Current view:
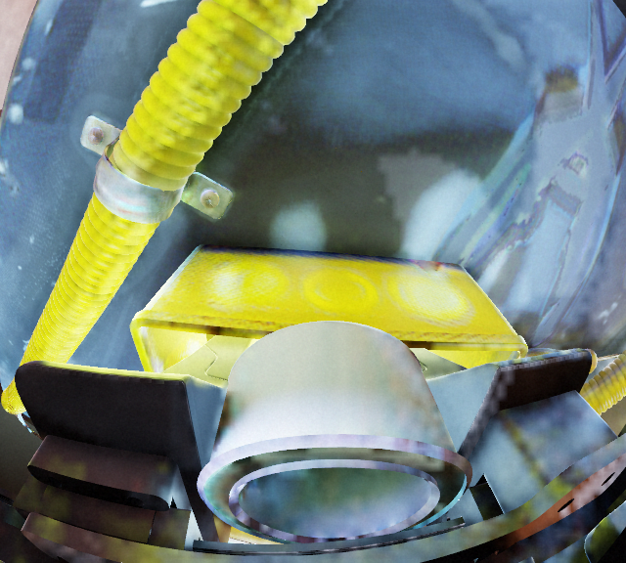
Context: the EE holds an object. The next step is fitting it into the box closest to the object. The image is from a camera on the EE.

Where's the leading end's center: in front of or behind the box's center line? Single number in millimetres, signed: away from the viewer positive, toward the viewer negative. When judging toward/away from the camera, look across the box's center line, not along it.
-34

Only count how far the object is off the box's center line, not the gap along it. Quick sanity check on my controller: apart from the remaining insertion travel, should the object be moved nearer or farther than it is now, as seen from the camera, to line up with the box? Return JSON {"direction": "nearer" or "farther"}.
{"direction": "farther"}

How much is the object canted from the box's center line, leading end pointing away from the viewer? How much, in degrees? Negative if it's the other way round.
+6

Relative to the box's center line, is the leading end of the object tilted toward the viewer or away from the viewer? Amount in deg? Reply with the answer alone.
6° away

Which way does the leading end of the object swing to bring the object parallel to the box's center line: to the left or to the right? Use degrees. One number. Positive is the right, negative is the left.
+1

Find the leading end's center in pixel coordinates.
(324, 403)

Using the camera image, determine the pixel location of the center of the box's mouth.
(326, 415)

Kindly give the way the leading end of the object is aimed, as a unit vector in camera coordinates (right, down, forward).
[0.14, -0.47, 0.87]

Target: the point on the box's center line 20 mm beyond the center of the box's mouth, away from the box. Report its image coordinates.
(325, 475)

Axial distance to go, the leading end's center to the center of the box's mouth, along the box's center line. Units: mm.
18 mm

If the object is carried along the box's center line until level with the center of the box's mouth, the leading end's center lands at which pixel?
(324, 338)

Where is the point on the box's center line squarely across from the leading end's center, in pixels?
(325, 469)

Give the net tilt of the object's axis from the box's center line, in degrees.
6
